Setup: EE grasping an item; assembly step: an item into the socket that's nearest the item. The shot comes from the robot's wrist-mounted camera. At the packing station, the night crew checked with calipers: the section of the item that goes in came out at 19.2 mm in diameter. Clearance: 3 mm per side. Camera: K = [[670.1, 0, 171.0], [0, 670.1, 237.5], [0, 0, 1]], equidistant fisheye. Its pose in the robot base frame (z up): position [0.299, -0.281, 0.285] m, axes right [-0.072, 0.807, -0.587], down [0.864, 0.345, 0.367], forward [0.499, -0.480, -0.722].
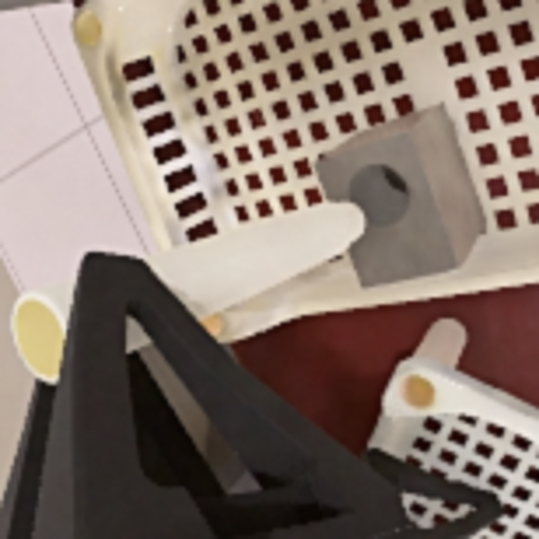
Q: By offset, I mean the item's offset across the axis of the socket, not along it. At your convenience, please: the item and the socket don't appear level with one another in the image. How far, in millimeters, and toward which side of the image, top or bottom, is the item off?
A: Toward the bottom, 6.2 mm

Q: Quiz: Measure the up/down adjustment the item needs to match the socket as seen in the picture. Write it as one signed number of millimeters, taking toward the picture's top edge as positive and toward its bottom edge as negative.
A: +6.2 mm

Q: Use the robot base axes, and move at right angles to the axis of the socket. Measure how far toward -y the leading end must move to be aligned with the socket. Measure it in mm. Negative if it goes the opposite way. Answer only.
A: -5.2

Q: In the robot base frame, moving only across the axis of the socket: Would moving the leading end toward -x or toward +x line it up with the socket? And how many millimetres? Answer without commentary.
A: -x, 6.7 mm

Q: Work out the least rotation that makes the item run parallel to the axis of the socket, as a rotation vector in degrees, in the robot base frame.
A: [-6, 9, 0]

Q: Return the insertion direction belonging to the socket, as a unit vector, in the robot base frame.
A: [0.00, 0.00, -1.00]

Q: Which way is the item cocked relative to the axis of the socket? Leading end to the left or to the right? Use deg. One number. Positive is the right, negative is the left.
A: 5

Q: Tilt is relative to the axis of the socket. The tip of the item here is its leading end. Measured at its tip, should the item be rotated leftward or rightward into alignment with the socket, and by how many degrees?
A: Leftward, 5°

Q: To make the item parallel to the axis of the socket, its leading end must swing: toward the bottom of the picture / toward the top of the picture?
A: Up
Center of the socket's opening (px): (378, 195)
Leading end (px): (346, 221)
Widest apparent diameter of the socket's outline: 66 px
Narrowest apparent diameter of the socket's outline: 58 px
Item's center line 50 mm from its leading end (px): (277, 248)
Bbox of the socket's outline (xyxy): [348, 164, 409, 226]
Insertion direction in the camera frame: [0.59, -0.37, 0.72]
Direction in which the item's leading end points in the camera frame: [0.64, -0.19, 0.74]
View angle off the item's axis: 27 degrees
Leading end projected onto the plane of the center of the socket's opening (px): (362, 206)
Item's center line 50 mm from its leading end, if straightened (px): (285, 278)
